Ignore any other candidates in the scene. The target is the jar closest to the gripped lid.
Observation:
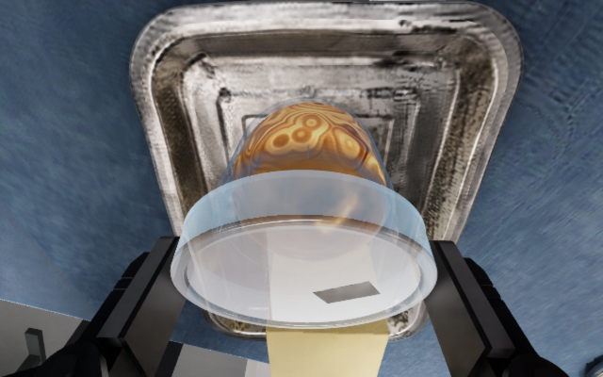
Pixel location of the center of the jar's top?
[304, 237]
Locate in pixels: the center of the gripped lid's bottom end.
[303, 251]
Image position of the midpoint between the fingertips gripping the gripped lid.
[304, 247]
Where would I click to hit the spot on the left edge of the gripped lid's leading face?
[187, 249]
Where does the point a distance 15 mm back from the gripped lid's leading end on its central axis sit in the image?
[303, 292]
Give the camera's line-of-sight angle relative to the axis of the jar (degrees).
44°
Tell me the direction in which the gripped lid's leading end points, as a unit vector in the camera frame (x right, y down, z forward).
[0.01, -0.75, 0.66]
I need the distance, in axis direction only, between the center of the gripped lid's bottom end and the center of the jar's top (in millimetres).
17 mm
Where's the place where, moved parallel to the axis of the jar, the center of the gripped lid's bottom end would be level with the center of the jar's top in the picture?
[304, 220]
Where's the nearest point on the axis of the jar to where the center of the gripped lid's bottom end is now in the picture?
[304, 268]
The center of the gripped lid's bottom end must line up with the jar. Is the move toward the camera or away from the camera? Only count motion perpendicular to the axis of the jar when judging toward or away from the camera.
away
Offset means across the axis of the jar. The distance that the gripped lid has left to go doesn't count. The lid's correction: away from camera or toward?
Away from the camera.
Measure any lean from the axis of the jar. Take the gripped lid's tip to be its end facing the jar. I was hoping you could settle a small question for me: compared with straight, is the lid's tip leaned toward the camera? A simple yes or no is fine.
Yes
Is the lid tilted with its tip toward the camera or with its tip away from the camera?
It's tilted 15° with its tip toward the camera.
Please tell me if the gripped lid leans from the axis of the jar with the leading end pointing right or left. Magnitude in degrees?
left, 1°
